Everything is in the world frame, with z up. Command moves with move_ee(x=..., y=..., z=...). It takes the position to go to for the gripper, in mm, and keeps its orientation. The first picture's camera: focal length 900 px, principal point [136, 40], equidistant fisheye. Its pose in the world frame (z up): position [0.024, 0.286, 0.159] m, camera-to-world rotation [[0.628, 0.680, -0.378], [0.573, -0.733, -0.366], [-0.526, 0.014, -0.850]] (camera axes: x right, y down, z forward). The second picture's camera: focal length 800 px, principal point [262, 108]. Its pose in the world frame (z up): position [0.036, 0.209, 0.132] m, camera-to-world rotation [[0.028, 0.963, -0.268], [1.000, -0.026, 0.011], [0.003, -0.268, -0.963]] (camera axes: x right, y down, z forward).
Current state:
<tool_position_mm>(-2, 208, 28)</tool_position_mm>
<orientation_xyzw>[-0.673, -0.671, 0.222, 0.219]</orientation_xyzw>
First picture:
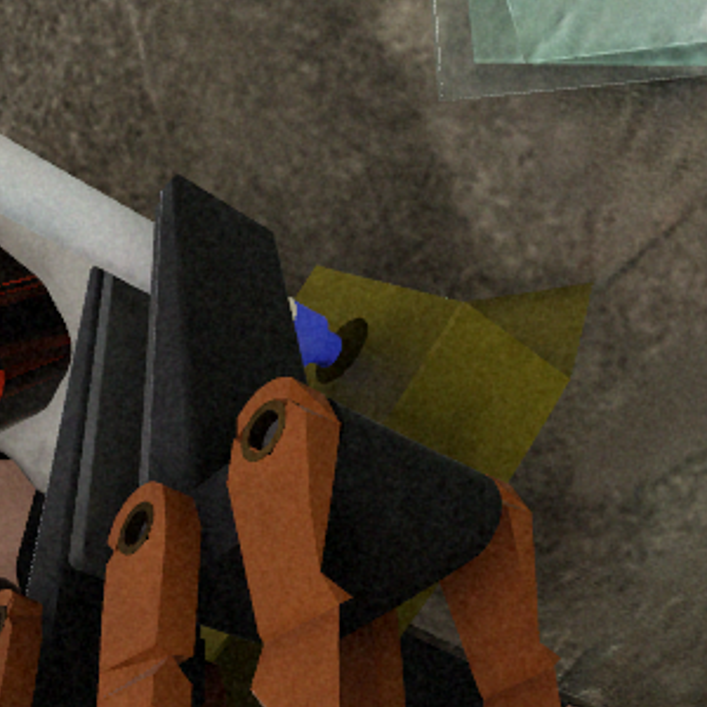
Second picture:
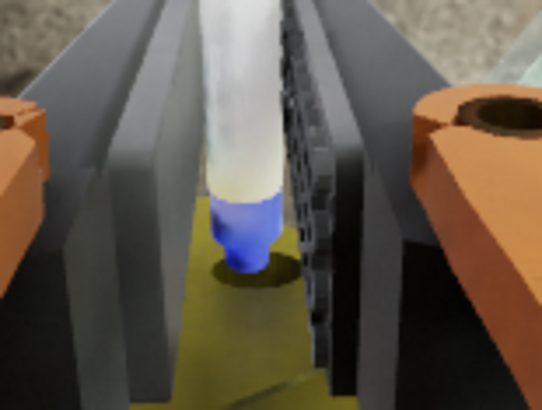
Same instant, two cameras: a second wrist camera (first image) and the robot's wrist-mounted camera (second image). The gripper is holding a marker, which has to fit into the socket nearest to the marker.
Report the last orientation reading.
[-0.673, -0.671, 0.222, 0.219]
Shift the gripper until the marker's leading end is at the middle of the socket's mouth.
move_ee(x=-1, y=210, z=27)
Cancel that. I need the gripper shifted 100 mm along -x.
move_ee(x=-102, y=208, z=28)
